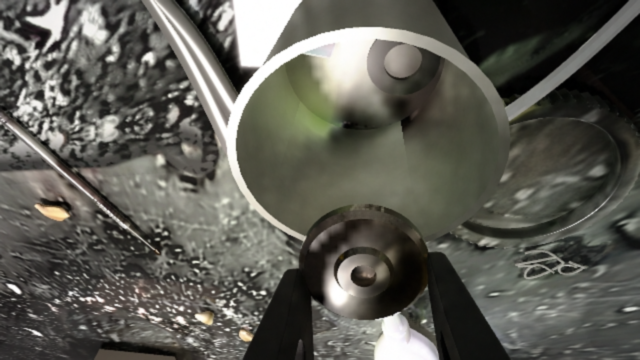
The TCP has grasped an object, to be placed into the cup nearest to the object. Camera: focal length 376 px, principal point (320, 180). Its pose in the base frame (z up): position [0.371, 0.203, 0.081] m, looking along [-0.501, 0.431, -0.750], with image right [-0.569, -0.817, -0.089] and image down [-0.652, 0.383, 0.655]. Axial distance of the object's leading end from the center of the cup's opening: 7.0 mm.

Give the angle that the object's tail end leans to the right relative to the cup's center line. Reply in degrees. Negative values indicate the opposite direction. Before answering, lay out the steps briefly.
Leading end at (363, 259)
10 mm back along its center line: (363, 284)
If it were straight, that would be at (363, 295)
The difference has a component of 0.3 px to the right
At about 4.51 px/mm, that's 0.3 / 4.51 = 0.1 mm
Its tail end leans asin(0.1 / 10) = 1° that way, so its leading end points to the left
Final answer: 1

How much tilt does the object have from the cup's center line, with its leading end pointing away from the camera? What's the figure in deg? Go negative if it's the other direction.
19

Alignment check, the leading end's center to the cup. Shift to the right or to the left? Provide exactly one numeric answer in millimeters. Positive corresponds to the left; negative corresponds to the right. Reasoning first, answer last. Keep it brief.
Leading end at (363, 259), cup at (362, 166)
Gap along the axis ≈ 7.0 mm
Pushed straight in, it lands at (363, 237)
Its miss has a component of 1.3 px to the right
Scale that way ≈ 4.2 px/mm
Offset = 1.3 / 4.2 = 0.3 mm
Final answer: 0.3

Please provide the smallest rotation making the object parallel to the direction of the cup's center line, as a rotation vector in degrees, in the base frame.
[-10, -16, 0]

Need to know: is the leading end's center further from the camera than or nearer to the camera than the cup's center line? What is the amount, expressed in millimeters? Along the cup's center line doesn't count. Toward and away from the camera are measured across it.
Further, 23.5 mm

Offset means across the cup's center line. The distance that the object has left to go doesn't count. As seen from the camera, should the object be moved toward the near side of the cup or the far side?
near

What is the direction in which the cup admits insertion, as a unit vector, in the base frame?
[0.00, 0.00, -1.00]

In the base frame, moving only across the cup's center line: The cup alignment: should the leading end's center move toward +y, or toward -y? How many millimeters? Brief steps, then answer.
Move to the right ≈ -0.3 mm, along [-0.51, -0.86, 0.00]
Move further from the camera ≈ -23.5 mm, along [-0.86, 0.51, 0.00]
y: -0.3 × -0.86 + -23.5 × 0.51 = -11.7 mm
Final answer: -y, 11.7 mm
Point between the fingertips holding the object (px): (364, 273)
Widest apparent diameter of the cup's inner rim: 262 px
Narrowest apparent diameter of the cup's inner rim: 209 px
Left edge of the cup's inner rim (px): (238, 166)
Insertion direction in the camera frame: [0.09, -0.66, 0.75]
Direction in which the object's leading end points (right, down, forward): [0.10, -0.37, 0.92]
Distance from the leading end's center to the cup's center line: 23.5 mm
